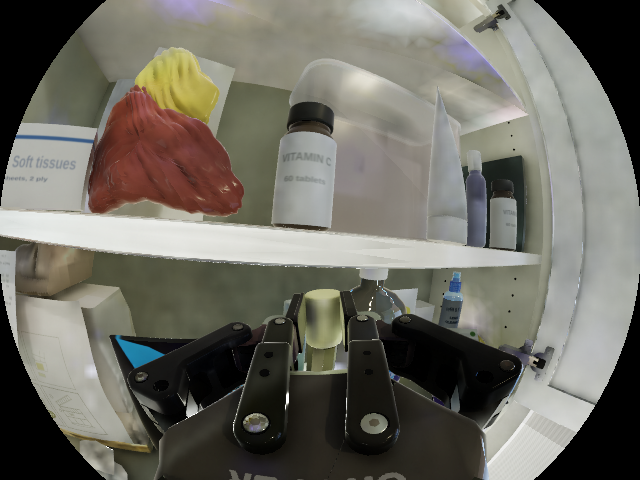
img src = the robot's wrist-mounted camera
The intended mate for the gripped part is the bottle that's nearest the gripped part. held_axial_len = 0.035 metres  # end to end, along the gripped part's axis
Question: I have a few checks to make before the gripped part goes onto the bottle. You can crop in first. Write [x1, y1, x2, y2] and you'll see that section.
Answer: [280, 280, 380, 380]
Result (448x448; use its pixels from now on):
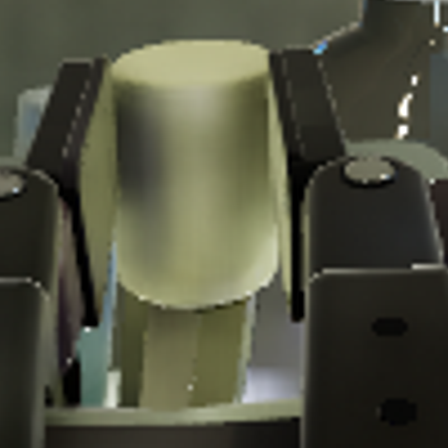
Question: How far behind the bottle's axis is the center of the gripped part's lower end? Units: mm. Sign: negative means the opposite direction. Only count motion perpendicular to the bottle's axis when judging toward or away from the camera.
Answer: -2.0
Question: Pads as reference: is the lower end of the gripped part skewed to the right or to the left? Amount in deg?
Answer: Left, 1 deg
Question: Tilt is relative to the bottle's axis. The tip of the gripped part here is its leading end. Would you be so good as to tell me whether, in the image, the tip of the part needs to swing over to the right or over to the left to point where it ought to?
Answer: It needs to swing 7° over to the left.
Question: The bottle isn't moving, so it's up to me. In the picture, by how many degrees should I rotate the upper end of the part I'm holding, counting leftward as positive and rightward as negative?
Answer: -7°
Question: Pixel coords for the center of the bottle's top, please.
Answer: (192,280)
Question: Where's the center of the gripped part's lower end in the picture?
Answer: (197,271)
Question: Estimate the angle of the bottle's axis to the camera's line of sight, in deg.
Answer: 63 deg
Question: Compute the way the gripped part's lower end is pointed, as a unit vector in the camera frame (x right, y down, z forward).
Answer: [0.04, 1.00, 0.04]
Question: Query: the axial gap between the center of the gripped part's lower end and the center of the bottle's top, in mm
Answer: 2.8 mm
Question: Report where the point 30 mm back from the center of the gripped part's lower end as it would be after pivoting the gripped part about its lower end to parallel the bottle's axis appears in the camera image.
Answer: (215,90)
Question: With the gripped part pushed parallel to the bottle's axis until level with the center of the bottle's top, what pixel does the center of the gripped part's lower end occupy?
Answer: (196,286)
